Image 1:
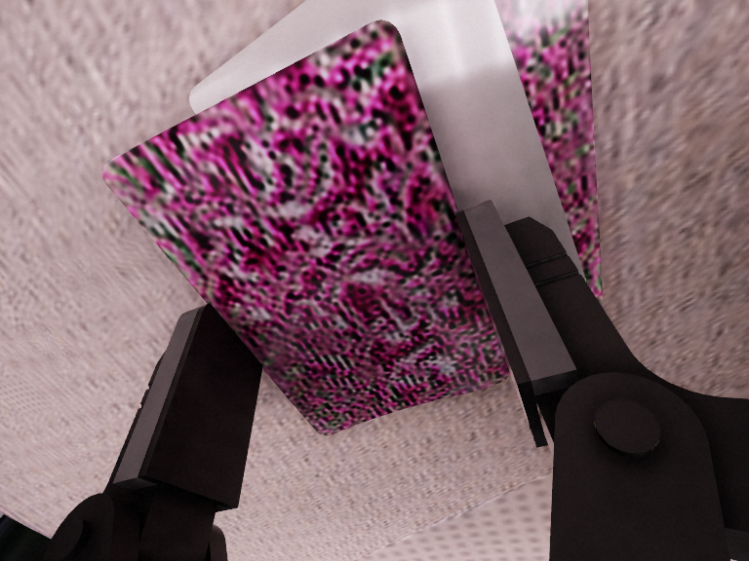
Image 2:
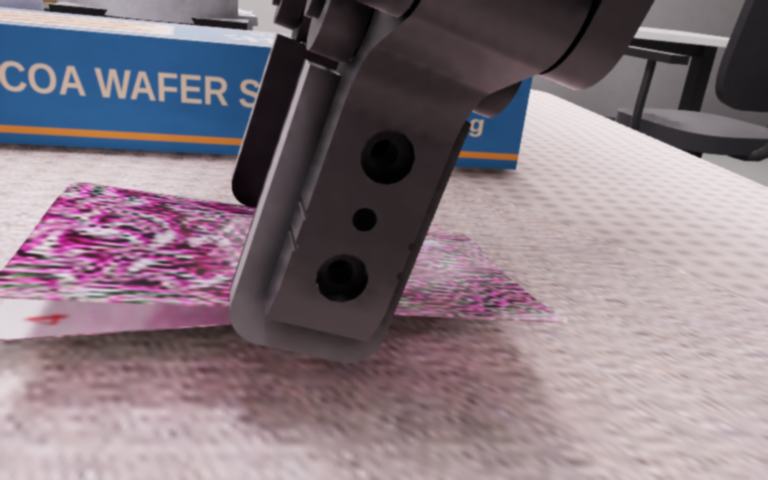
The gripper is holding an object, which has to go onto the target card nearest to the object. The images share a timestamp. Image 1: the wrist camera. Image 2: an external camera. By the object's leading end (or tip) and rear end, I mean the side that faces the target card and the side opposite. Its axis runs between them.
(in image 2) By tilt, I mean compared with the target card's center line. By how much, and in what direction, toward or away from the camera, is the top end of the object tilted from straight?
4.3° away from the camera
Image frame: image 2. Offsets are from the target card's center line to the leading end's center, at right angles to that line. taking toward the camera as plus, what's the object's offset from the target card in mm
+18.3 mm
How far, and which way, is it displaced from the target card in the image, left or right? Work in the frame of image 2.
9.1 mm right
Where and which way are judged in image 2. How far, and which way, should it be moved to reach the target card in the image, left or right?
9.1 mm left
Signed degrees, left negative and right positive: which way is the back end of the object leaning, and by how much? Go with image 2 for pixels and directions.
+4.9°
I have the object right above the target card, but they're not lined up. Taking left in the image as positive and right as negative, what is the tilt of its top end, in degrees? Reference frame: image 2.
-4.9°
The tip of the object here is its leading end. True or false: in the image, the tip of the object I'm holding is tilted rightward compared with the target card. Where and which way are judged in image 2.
False
